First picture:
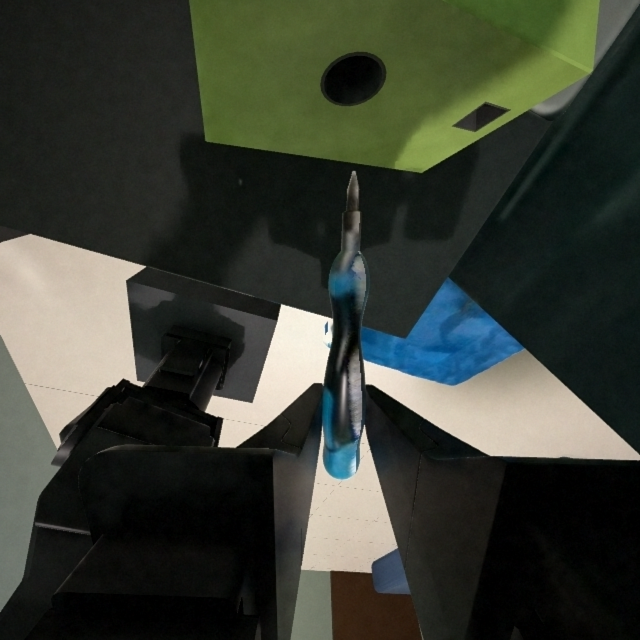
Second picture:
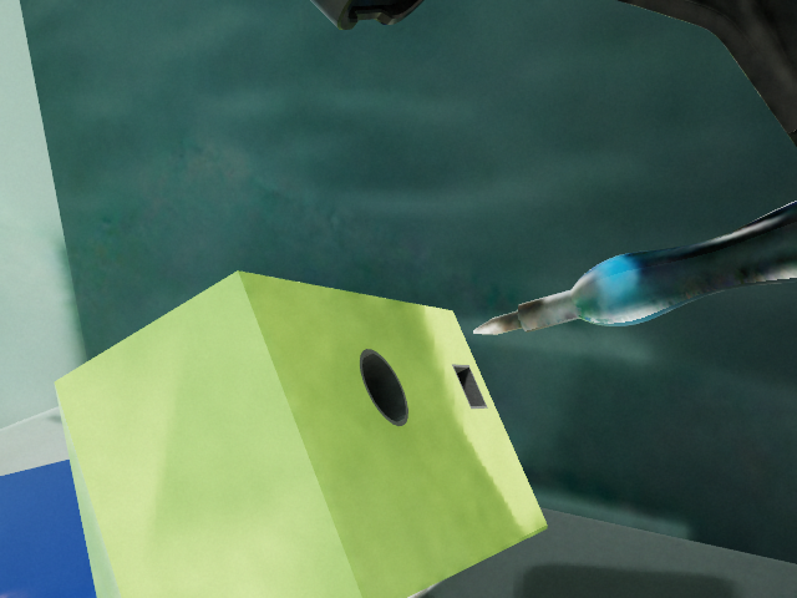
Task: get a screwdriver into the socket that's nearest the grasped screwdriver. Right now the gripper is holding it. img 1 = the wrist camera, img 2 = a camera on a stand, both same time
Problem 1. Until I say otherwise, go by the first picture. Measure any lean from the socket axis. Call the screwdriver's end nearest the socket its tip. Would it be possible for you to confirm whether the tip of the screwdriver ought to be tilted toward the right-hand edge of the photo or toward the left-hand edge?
It ought to be tilted toward the left-hand edge.
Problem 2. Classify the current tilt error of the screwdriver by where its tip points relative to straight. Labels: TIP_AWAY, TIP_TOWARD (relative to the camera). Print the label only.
TIP_TOWARD
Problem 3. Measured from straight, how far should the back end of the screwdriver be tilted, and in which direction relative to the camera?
10°, toward the camera
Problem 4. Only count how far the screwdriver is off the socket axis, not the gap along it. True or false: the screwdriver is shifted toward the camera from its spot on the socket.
True
